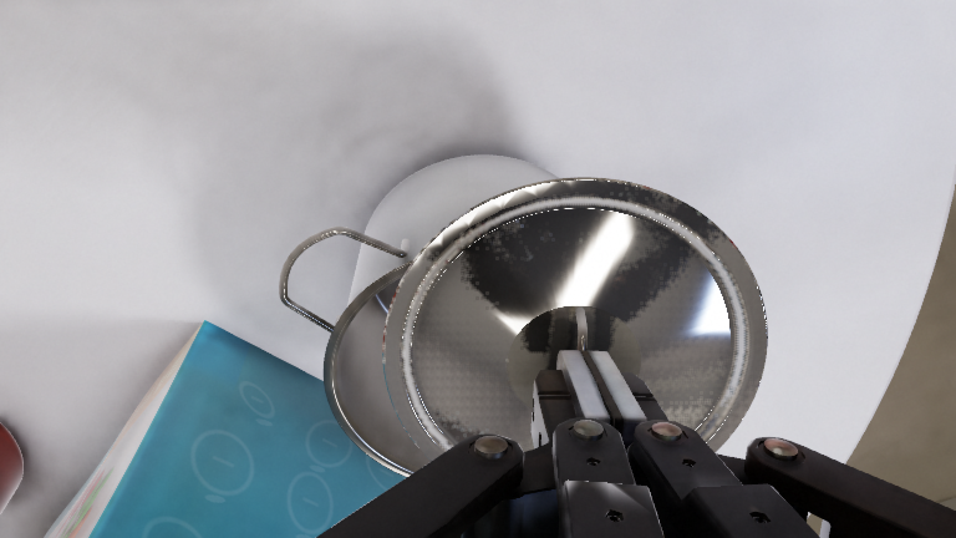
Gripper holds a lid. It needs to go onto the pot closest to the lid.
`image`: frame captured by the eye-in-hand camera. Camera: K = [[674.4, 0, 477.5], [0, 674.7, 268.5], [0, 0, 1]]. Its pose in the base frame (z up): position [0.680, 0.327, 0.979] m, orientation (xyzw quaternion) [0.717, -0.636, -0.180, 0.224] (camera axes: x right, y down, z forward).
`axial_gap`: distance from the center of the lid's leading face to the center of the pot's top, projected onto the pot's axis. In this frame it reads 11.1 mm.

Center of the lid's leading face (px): (571, 356)
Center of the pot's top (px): (488, 385)
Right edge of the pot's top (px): (653, 365)
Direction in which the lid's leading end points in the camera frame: [0.02, -0.39, 0.92]
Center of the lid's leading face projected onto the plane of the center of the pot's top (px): (566, 330)

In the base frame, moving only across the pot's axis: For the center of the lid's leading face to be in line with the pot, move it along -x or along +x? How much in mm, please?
-x, 22.7 mm

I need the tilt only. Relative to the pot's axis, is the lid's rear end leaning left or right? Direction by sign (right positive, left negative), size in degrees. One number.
-1

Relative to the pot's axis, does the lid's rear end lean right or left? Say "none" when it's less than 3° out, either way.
none

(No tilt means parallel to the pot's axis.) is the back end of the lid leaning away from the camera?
no

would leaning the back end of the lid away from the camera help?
yes

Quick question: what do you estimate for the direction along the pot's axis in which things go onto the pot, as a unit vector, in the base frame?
[0.00, 0.00, -1.00]

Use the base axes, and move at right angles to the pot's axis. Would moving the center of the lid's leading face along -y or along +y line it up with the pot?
+y

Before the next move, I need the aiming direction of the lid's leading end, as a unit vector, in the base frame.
[-0.17, -0.06, -0.98]

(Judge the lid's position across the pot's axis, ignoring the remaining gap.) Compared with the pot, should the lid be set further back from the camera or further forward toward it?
Further back
